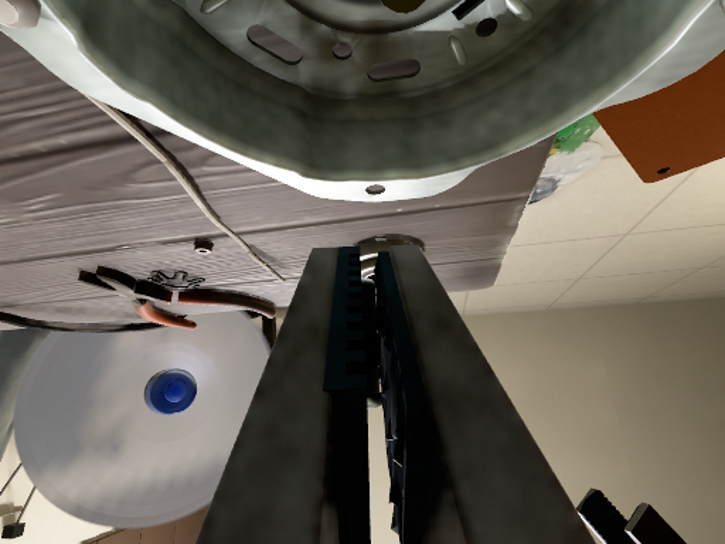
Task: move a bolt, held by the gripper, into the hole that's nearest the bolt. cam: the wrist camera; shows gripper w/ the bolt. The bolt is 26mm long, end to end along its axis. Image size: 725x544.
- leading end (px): [365, 280]
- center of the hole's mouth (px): [375, 189]
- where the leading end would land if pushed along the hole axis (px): [362, 191]
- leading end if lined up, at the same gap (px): [379, 279]

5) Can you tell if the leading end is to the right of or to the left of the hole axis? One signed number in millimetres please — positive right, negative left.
-3.1
